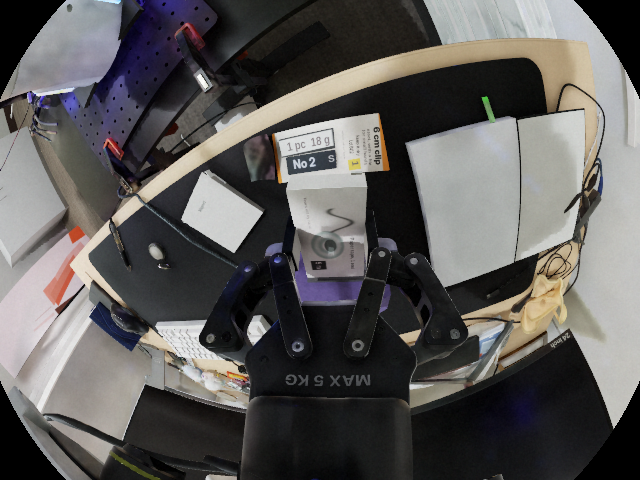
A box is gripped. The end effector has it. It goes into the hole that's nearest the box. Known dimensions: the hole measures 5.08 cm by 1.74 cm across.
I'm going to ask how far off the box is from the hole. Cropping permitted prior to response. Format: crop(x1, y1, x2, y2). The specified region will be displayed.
crop(260, 150, 420, 310)
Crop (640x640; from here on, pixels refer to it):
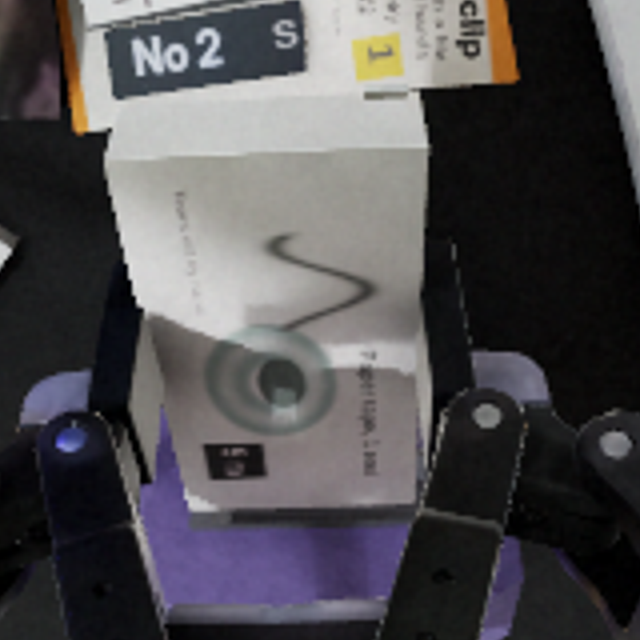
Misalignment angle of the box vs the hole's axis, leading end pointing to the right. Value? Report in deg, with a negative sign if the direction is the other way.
-1
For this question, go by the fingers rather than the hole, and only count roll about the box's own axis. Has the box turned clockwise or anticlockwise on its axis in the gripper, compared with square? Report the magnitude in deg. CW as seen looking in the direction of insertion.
0°
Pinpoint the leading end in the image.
(301, 479)
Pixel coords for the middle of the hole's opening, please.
(324, 489)
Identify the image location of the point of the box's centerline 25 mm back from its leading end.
(295, 407)
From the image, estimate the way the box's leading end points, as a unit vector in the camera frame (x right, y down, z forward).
[0.10, 0.68, 0.73]
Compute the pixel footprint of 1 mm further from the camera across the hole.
3.6
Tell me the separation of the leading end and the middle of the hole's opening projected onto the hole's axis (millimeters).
7 mm
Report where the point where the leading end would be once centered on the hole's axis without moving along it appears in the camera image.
(323, 471)
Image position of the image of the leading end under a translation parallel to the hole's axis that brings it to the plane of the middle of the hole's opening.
(303, 497)
